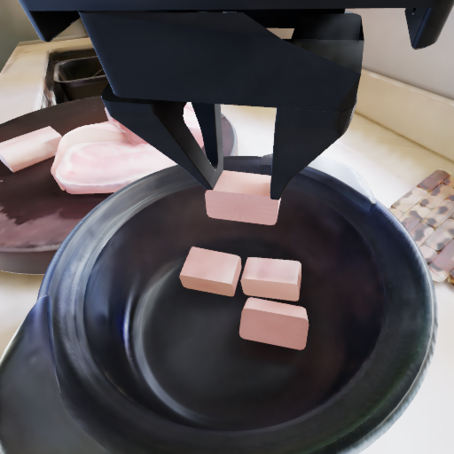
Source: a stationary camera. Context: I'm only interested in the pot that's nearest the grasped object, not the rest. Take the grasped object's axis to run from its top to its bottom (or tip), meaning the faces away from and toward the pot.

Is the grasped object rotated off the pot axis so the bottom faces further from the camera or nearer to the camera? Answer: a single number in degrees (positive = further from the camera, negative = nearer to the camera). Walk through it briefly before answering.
Bottom at [244, 210]
10 mm back along its center line: [244, 196]
If it were straight, that would be at [244, 196]
The difference has a component of 0.2 px further from the camera
At about 1.1 px/mm, that's 0.2 / 1.1 = 0.2 mm
Its top leans asin(0.2 / 10) = 1° that way, so its bottom points nearer to the camera
So: -1

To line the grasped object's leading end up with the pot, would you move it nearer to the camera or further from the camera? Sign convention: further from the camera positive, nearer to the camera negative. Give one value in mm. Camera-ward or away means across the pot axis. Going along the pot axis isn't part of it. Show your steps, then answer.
Bottom at [244, 210], pot at [227, 244]
Gap along the axis ≈ 0.9 mm
Pushed straight in, it lands at [244, 211]
Its miss has a component of 32.5 px further from the camera
Scale that way ≈ 1.25 px/mm
Offset = 32.5 / 1.25 = 26.0 mm
So: -26.0

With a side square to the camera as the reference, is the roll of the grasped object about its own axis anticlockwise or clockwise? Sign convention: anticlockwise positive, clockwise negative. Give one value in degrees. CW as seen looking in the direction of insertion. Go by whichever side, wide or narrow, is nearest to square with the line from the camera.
-11

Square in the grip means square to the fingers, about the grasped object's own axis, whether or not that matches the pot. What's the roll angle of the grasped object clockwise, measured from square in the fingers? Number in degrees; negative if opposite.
-1

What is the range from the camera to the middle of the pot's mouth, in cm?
14.8 cm

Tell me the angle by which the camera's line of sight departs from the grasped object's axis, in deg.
51

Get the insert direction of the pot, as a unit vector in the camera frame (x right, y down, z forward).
[0.04, 0.72, 0.69]

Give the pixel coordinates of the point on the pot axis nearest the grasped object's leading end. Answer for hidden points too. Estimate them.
[227, 243]
